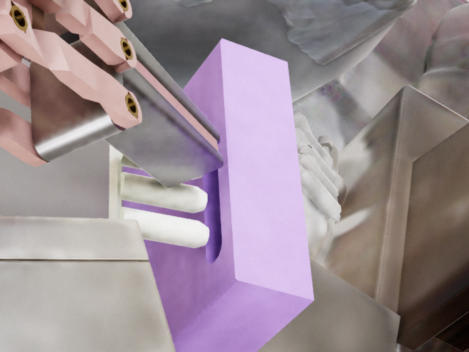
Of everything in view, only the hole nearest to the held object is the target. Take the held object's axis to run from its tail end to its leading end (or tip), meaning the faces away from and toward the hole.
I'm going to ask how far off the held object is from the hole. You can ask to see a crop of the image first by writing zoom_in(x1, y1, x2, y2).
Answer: zoom_in(80, 0, 370, 290)
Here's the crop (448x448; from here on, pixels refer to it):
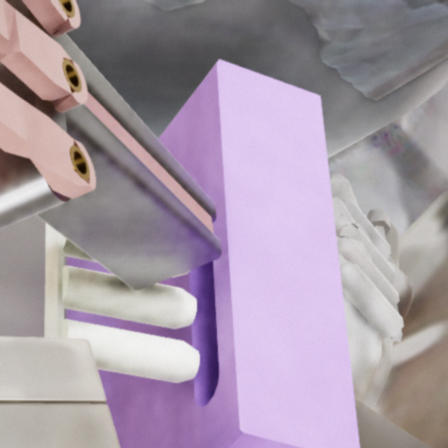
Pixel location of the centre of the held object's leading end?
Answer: (190, 285)
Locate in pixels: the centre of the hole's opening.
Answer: (202, 305)
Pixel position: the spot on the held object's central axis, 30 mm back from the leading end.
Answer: (52, 258)
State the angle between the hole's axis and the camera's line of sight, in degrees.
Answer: 66°
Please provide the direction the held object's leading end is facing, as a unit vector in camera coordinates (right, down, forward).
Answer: [0.92, 0.19, 0.35]
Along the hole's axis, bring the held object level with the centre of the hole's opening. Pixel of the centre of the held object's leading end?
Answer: (205, 289)
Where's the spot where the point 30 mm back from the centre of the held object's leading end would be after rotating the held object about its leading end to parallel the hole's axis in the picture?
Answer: (58, 246)
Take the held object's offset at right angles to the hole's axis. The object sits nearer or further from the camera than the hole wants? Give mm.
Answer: Further, 0.9 mm.
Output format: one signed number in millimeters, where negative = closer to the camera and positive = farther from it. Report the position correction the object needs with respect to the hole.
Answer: -0.9
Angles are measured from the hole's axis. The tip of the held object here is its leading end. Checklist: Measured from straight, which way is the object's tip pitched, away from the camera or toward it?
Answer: The tip is pitched 4° toward the camera.
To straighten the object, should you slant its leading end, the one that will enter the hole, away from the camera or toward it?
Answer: away
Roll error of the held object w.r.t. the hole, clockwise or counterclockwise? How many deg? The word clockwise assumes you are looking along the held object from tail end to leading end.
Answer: clockwise, 2°
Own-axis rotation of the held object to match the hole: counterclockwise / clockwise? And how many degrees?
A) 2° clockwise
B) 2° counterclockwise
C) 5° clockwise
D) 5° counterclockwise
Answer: B
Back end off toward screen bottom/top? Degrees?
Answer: Toward screen bottom, 5°
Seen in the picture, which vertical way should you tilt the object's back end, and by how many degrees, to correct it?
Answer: Up, 5°
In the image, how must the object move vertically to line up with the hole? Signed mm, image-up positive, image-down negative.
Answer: -3.2 mm
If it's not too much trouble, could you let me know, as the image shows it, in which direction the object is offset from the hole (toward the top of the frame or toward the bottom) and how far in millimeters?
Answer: Toward the top of the frame, 3.2 mm
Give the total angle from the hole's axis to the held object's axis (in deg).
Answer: 7°
